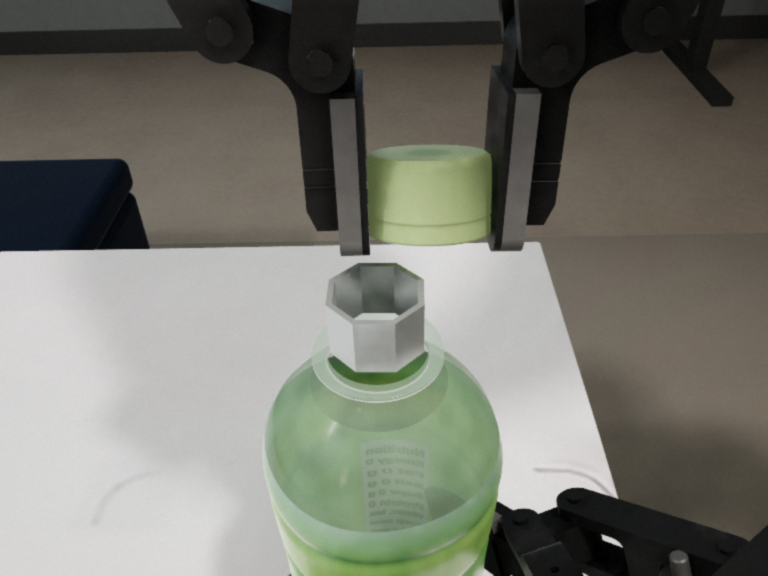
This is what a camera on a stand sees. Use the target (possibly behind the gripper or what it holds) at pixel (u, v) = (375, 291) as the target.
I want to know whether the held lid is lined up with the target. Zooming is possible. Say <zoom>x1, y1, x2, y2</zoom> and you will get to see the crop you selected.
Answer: <zoom>160, 0, 540, 380</zoom>
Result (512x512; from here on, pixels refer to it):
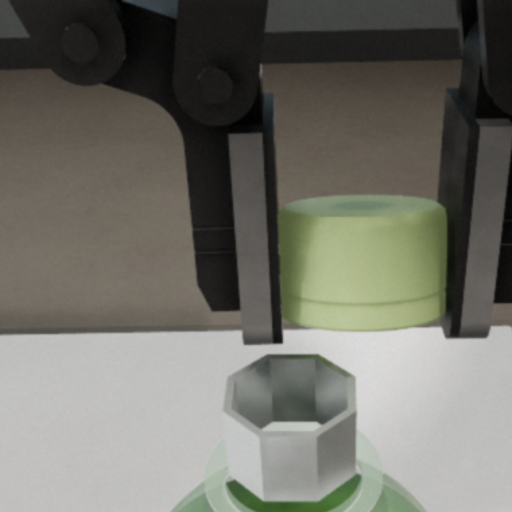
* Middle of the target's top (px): (290, 393)
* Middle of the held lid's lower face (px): (361, 309)
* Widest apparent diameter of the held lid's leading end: 167 px
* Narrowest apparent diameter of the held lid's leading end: 42 px
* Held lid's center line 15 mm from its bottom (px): (361, 223)
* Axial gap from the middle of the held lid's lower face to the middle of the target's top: 8 mm
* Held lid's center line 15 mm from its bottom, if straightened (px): (363, 233)
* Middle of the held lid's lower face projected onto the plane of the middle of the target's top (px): (361, 346)
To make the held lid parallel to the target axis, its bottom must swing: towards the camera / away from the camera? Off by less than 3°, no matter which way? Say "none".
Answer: Away
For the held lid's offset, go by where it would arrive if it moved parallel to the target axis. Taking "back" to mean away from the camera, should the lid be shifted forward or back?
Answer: forward
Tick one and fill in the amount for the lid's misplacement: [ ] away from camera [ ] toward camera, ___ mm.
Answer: Away from camera, 13 mm
